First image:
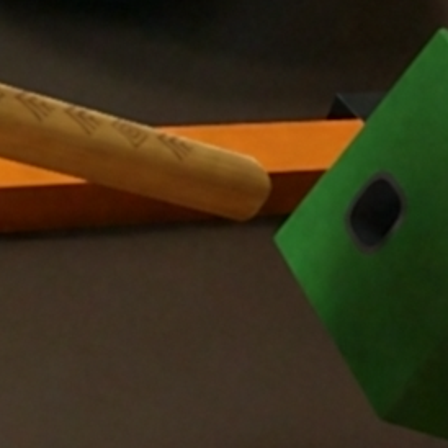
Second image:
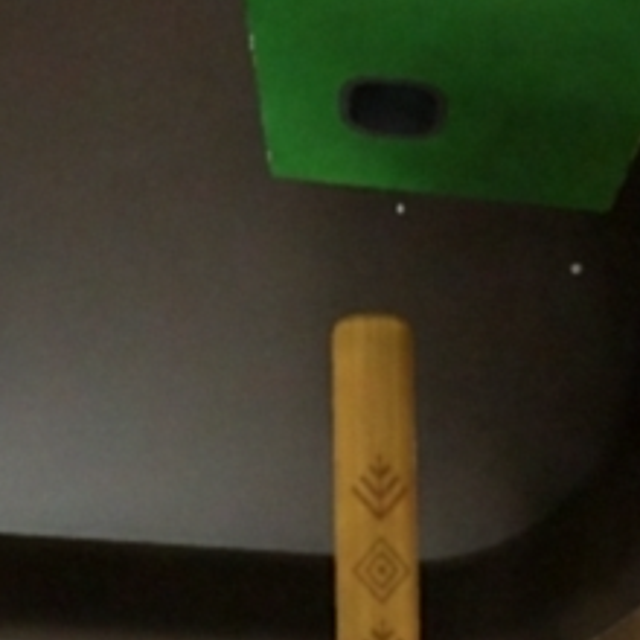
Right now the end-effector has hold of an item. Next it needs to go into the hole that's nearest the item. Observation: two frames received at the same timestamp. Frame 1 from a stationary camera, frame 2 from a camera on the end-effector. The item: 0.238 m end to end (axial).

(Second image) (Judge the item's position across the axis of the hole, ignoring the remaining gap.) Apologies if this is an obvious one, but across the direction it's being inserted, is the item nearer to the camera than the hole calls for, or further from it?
further
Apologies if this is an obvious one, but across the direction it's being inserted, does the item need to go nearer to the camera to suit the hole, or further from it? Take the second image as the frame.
nearer
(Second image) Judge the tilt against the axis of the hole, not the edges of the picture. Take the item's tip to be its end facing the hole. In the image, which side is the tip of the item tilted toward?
Left
